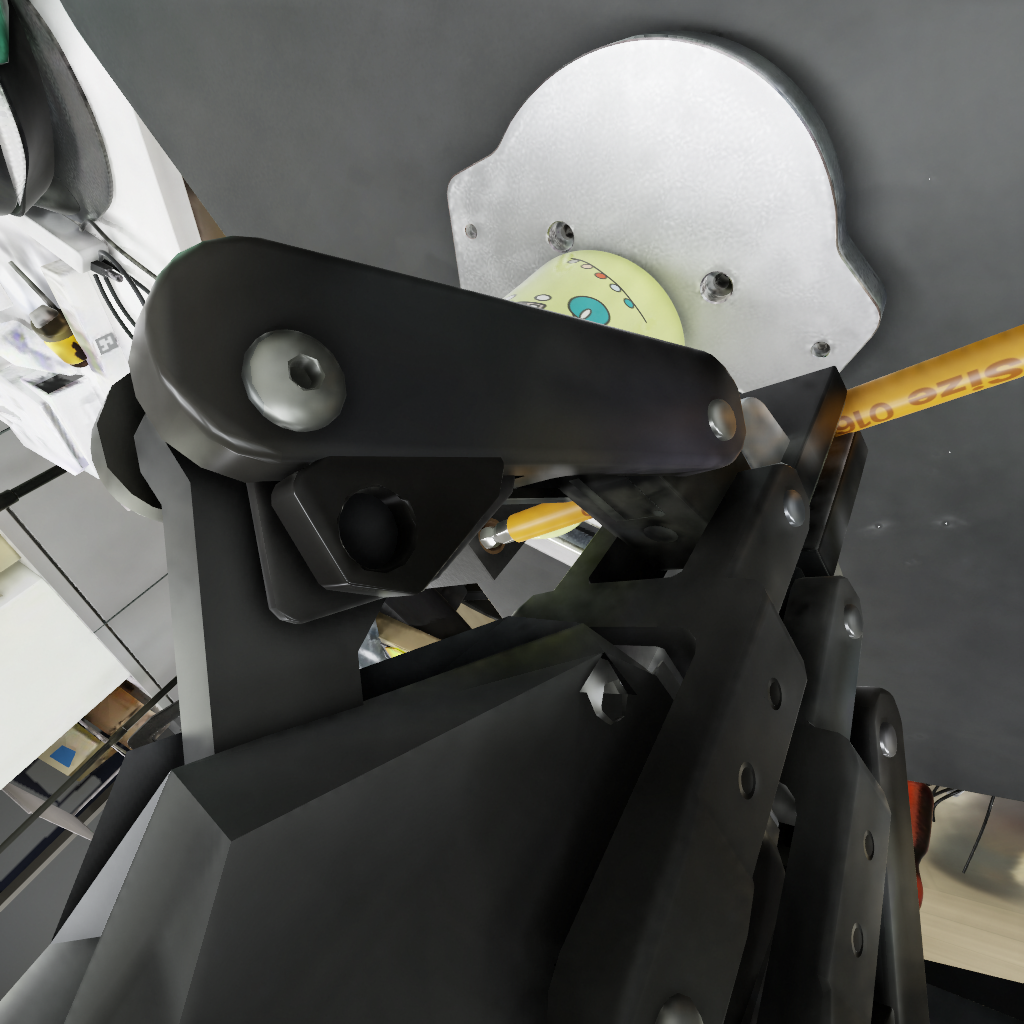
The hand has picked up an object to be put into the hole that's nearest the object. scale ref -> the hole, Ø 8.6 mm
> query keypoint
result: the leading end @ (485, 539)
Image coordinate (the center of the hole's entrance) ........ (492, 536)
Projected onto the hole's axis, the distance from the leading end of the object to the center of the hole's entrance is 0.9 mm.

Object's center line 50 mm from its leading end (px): (641, 483)
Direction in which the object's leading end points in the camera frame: [-0.74, 0.28, 0.61]
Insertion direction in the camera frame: [-0.67, 0.16, 0.73]
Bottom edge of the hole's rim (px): (495, 550)
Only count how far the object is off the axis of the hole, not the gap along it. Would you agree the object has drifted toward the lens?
Yes
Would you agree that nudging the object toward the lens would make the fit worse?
Yes
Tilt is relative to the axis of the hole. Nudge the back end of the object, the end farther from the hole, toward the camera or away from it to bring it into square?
Toward the camera
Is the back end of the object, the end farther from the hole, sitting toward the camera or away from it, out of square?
Away from it
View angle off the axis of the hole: 41°
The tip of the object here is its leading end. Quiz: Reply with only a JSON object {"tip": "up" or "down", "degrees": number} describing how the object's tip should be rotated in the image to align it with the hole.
{"tip": "up", "degrees": 7}
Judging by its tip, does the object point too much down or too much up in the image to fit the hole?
down
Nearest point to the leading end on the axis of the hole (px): (494, 535)
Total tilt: 11°
